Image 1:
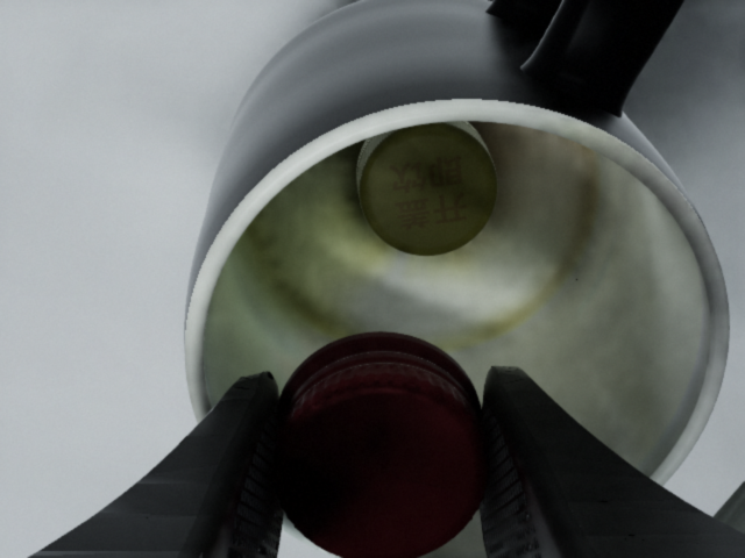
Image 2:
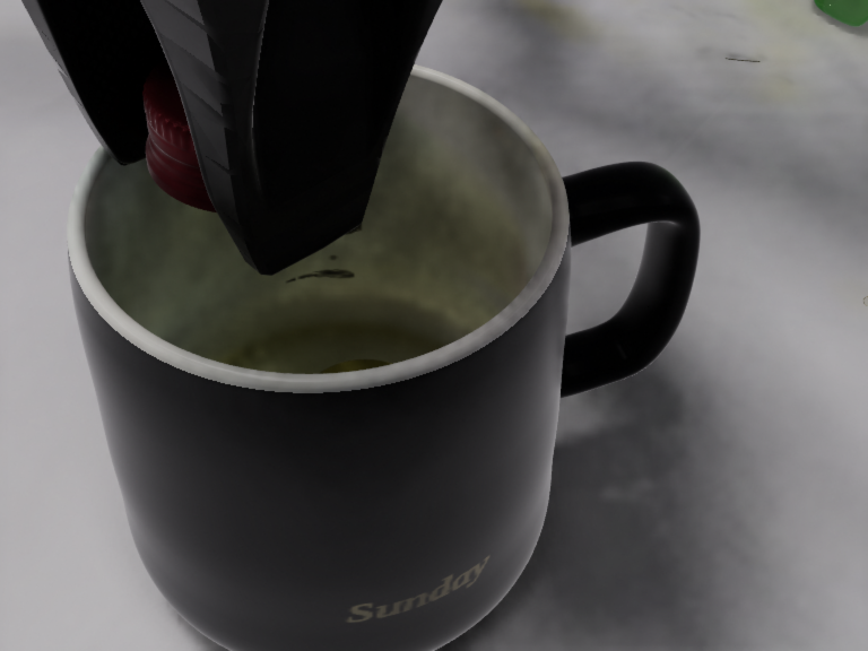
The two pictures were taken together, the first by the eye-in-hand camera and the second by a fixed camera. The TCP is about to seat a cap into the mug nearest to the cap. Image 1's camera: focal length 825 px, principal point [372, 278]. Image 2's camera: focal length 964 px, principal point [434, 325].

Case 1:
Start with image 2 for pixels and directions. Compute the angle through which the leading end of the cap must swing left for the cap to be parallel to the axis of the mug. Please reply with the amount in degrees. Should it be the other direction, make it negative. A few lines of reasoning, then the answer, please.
Leading end at [243, 155]
10 mm back along its center line: [241, 102]
If it were straight, that would be at [236, 104]
The difference has a component of 5.4 px right
At about 6.53 px/mm, that's 5.4 / 6.53 = 0.8 mm
Its tail end leans asin(0.8 / 10) = 5° that way, so its leading end points left
Answer: -5

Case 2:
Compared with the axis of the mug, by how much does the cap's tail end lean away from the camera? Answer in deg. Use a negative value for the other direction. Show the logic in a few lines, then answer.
If it were straight, the cap would be seen about 52° from end-on
It's seen about 55° from end-on
Its tail end leans 55 - 52 = 3° farther from the camera, so its leading end points closer to the camera
Answer: 3

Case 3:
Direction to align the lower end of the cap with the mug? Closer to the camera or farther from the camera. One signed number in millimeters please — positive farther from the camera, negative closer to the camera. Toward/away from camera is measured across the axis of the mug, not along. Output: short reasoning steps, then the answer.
Image 2: leading end at [243, 155], mug at [323, 191]
Image 1: leading end at [378, 427], mug at [457, 373]
Let g be the gap along the axis, d the offset away from image 2's camera, and s the offset to the right in image 2
s ≈ -12.1 mm
In image 2 it looks 6.5 mm out along the axis: 0.76 g + 0.64 d + 0.03 s = 6.5
In image 1 it looks 5.5 mm out along the axis: 0.53 g - 0.6 d - 0.6 s = 5.5
Solving: g = 3.8 mm, d = 6.3 mm
Answer: -6.3
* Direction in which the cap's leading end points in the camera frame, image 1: [-0.02, -0.33, 0.94]
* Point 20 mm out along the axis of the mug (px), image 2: [315, 87]
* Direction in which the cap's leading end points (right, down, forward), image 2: [-0.10, 0.70, 0.70]
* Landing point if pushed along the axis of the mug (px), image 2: [246, 174]
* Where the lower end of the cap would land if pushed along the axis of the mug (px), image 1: [378, 412]
